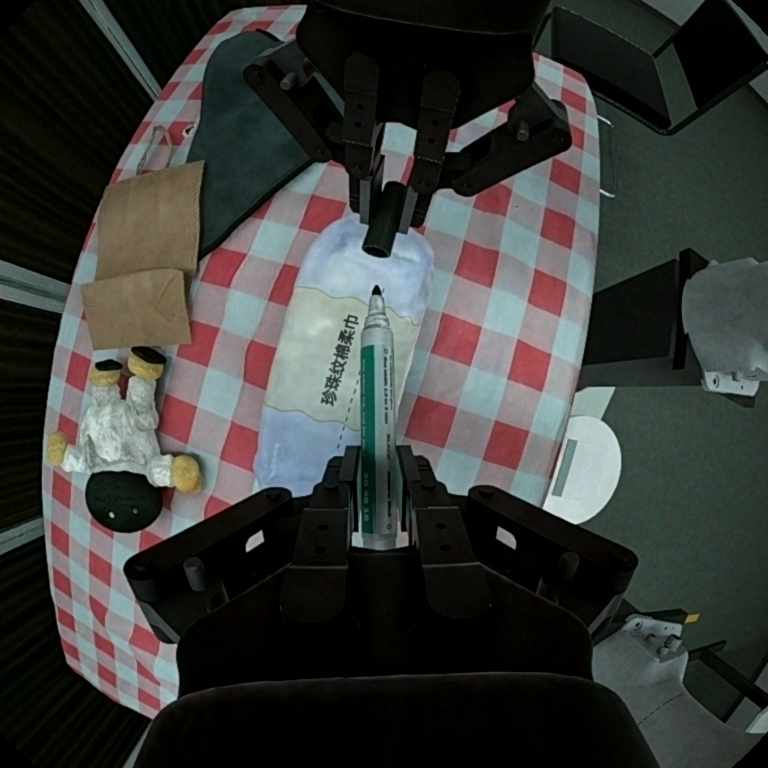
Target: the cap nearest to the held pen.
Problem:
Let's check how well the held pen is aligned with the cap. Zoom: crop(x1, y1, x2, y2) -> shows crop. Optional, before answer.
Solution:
crop(320, 240, 430, 350)
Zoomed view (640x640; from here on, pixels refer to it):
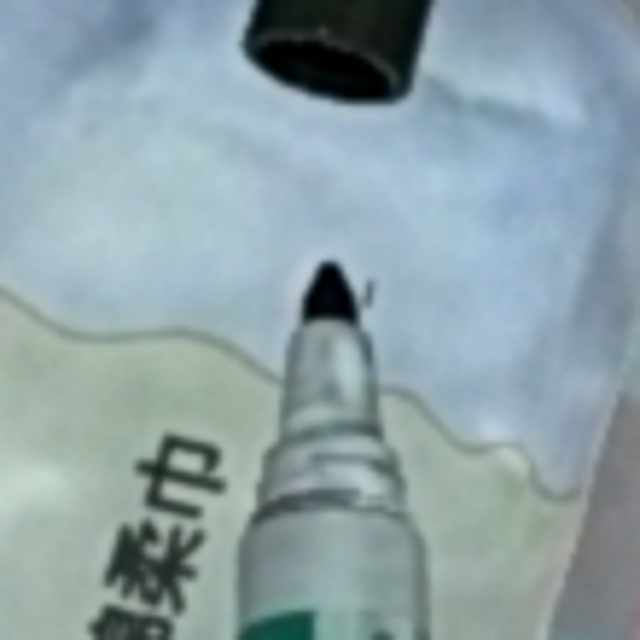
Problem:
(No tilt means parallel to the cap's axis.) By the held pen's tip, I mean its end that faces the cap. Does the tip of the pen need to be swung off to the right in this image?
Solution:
Yes.
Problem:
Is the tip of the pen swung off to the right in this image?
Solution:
No.
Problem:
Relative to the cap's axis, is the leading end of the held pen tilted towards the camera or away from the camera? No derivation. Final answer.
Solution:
away
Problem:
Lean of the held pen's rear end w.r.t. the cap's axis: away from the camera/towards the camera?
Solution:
towards
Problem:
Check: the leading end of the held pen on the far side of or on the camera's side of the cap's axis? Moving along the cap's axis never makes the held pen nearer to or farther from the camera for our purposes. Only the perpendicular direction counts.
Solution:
camera's side
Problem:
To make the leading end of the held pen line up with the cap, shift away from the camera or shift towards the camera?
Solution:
away
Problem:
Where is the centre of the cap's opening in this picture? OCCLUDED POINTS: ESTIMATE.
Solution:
(324, 69)
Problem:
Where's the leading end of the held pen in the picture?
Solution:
(329, 263)
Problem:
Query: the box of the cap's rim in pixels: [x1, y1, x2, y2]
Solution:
[258, 38, 391, 99]
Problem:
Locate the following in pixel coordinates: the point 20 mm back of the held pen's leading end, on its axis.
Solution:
(330, 469)
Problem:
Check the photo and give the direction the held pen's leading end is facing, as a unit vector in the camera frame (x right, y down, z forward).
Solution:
[-0.02, -0.97, 0.25]
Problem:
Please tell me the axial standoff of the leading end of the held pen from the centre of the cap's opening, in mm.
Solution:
20
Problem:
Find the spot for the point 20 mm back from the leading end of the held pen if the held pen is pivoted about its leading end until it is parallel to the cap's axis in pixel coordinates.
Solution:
(267, 478)
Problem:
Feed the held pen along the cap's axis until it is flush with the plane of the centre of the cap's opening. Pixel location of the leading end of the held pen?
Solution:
(387, 66)
